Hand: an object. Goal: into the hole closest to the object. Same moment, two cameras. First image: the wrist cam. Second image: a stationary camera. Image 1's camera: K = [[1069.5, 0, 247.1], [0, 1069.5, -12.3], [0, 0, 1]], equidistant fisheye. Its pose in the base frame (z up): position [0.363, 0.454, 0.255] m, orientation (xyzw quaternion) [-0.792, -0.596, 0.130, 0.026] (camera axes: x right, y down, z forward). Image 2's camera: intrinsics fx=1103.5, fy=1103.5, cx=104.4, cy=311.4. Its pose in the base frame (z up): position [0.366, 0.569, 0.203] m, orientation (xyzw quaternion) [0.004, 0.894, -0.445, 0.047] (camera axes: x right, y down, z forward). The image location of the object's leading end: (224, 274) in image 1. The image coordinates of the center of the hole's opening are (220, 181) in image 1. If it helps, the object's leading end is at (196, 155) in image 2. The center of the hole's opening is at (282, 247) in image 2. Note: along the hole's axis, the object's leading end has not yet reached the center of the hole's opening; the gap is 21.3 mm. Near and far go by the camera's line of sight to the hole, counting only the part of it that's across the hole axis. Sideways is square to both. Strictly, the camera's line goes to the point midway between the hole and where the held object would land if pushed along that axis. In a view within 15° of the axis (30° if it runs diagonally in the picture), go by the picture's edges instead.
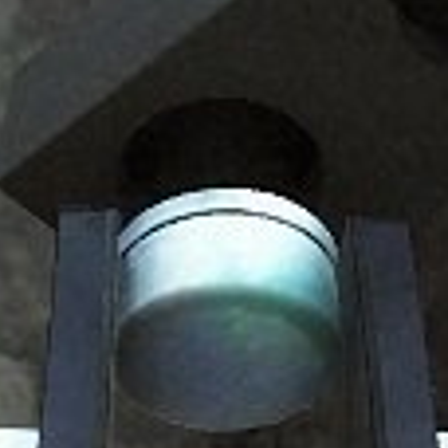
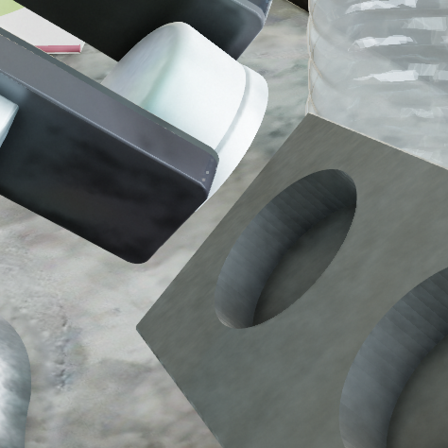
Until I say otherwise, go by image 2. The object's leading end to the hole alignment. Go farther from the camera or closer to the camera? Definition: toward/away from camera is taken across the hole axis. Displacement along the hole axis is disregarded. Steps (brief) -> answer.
Image 2: leading end at (196, 155), hole at (282, 247)
Image 1: leading end at (224, 274), hole at (220, 181)
Let g be the gap along the axis, d the offset away from image 2's camera, and s the offset downward in image 2
s ≈ -2.6 mm
In image 2 it looks 18.1 mm out along the axis: 0.89 g + 0.46 d = 18.1
In image 1 it looks -0.1 mm across the axis (right is positive): -0.79 d + 0.61 s = -0.1
Solving: g = 21.3 mm, d = -1.9 mm
Final answer: farther
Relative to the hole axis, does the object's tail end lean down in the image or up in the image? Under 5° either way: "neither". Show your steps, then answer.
Leading end at (196, 155)
10 mm back along its center line: (145, 114)
If it were straight, that would be at (146, 113)
The difference has a component of 0.7 px down in the image
At about 7.12 px/mm, that's 0.7 / 7.12 = 0.1 mm
Its tail end leans asin(0.1 / 10) = 1° that way, so its leading end points up in the image
Final answer: neither
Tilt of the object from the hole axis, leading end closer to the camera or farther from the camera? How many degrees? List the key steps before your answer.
If it were straight, the object would be seen about 69° from end-on
It's seen about 69° from end-on
Its tail end leans 69 - 69 = 0°
Final answer: 0°
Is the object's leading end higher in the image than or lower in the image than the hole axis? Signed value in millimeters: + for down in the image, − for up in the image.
-2.6
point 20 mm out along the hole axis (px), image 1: (225, 283)
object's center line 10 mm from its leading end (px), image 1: (227, 334)
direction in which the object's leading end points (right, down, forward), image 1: [-0.06, -0.51, 0.86]
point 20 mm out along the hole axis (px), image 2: (188, 171)
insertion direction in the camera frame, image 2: [0.75, 0.54, 0.38]
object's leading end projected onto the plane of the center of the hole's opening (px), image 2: (297, 238)
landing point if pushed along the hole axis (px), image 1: (219, 165)
